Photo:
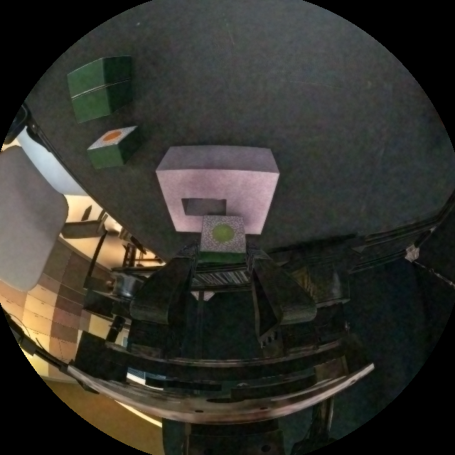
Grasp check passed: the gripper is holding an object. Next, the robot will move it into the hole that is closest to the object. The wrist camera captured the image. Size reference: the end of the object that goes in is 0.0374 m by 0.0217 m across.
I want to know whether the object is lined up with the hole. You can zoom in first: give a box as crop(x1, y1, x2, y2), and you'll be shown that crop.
crop(150, 150, 290, 290)
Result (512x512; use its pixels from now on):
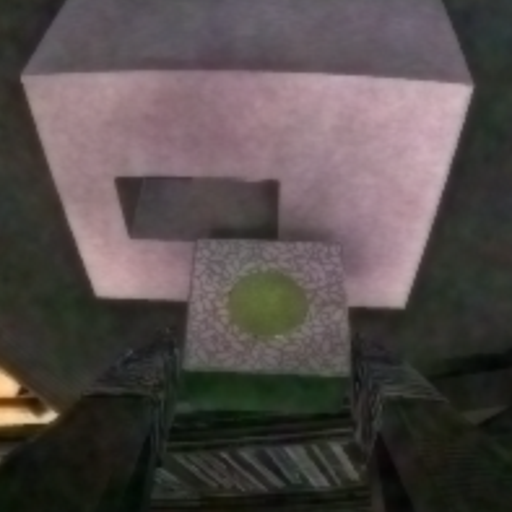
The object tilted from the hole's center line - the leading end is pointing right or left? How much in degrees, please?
Left, 1°
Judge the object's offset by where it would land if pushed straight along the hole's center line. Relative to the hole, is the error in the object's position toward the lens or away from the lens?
Away from the lens
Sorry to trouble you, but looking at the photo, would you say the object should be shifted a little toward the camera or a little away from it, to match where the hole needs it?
toward
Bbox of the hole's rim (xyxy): [113, 175, 279, 244]
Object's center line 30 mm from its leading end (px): (265, 364)
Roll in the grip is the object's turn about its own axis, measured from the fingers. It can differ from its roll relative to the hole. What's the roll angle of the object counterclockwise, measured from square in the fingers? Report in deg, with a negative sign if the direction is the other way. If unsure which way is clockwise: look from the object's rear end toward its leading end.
+2
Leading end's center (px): (267, 263)
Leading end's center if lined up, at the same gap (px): (197, 219)
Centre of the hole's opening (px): (198, 211)
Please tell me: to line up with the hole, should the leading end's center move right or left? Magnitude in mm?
Left, 18.7 mm
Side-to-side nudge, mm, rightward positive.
-18.7 mm
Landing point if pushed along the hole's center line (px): (268, 255)
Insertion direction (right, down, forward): [0.02, -0.81, 0.59]
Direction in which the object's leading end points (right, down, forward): [0.01, -0.81, 0.58]
